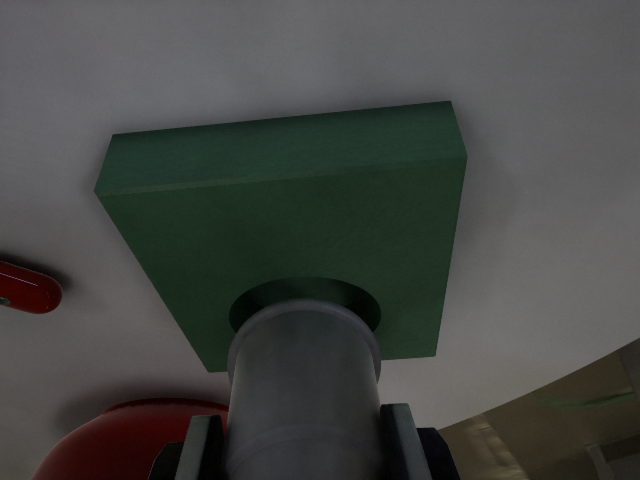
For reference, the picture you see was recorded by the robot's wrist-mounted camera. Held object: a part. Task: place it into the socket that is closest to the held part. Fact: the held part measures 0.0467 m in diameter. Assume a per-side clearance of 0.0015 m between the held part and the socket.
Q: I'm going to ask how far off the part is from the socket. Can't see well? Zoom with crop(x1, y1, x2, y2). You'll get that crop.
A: crop(120, 130, 470, 480)
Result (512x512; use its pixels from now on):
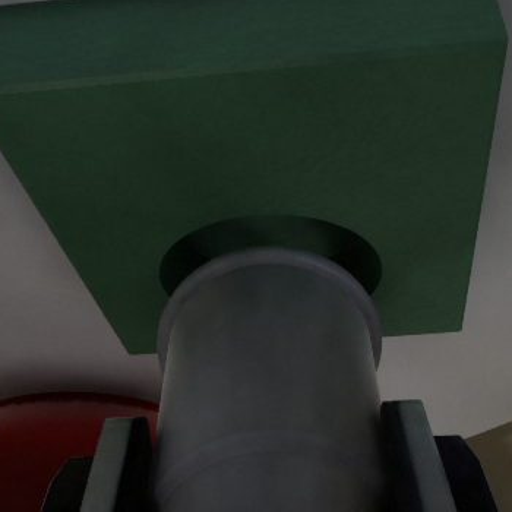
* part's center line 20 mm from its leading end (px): x=270, y=402
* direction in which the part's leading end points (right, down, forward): [-0.03, -0.36, 0.93]
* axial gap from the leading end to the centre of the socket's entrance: 15 mm
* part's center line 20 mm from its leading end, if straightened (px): x=271, y=435

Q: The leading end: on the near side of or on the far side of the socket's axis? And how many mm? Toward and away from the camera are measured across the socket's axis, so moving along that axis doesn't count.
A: 1 mm to the near side
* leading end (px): x=270, y=340

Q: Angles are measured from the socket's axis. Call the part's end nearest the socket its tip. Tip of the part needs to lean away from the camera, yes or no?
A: No
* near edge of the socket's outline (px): x=270, y=214
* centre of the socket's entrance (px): x=271, y=277
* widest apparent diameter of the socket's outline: 223 px
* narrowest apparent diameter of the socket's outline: 113 px
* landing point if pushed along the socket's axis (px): x=269, y=276
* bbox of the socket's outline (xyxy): [159, 214, 382, 328]
